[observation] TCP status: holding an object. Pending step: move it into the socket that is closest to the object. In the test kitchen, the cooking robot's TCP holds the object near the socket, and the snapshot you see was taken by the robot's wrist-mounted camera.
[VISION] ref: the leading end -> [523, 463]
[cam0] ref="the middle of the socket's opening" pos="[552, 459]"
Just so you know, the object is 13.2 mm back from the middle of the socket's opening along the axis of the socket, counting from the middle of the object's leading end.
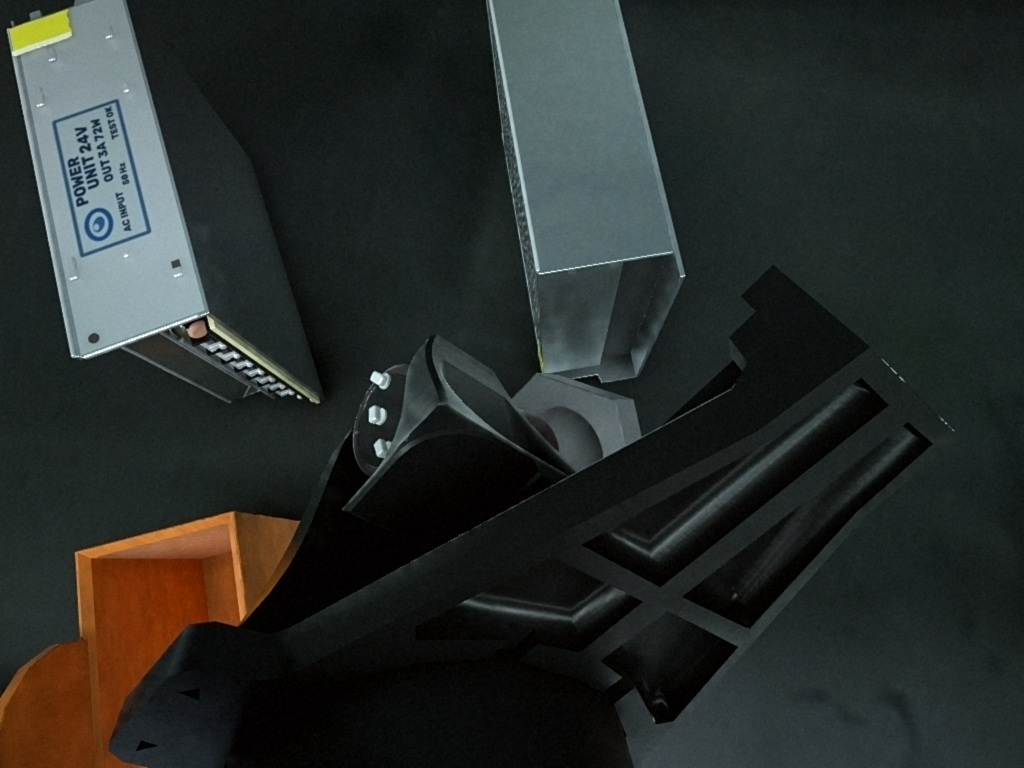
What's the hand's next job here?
Tilt the object's rear end 18° down in the image and 12° closer to the camera, pivoting on its leading end. Shift the object 3.2 mm closer to the camera. Then guide it straight in.

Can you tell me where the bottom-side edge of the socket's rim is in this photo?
[562, 514]

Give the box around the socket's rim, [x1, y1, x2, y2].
[505, 405, 603, 514]

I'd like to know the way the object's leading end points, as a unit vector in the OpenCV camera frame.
[0.67, 0.30, 0.68]

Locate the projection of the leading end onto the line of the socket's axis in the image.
[532, 463]

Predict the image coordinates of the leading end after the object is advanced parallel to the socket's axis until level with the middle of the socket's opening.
[543, 459]
